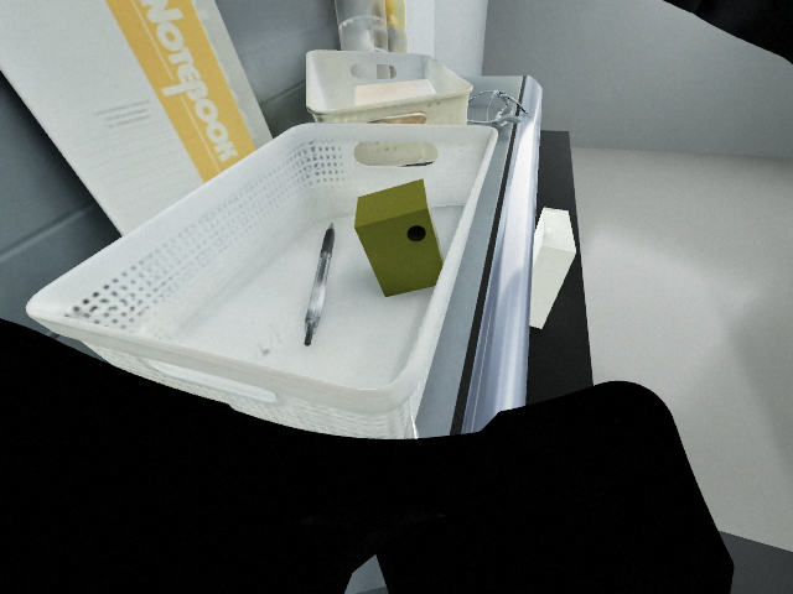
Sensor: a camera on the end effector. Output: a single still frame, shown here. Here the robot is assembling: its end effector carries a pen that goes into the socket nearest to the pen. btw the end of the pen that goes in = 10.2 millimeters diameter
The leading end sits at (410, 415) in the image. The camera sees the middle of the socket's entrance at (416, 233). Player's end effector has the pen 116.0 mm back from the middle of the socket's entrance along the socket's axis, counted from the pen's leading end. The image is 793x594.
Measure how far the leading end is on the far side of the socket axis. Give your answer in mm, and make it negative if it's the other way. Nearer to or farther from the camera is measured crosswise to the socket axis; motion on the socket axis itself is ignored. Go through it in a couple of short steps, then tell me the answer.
Leading end at (410, 415), socket at (416, 233)
Gap along the axis ≈ 116.0 mm
Pushed straight in, it lands at (401, 243)
Its miss has a component of 8.3 px to the far side
Scale that way ≈ 1.35 px/mm
Offset = 8.3 / 1.35 = 6.1 mm
=> 6.1
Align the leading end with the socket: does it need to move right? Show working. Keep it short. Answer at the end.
Leading end at (410, 415), socket at (416, 233)
Gap along the axis ≈ 116.0 mm
Pushed straight in, it lands at (401, 243)
Its miss has a component of 15.3 px left
Scale that way ≈ 1.62 px/mm
Offset = 15.3 / 1.62 = 9.4 mm
=> yes
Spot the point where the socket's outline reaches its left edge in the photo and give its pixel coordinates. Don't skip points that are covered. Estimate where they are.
(406, 234)
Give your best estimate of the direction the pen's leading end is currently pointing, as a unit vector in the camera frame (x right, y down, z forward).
[-0.02, -0.69, 0.72]
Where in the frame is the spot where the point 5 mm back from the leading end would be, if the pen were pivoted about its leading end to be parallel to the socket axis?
(411, 428)
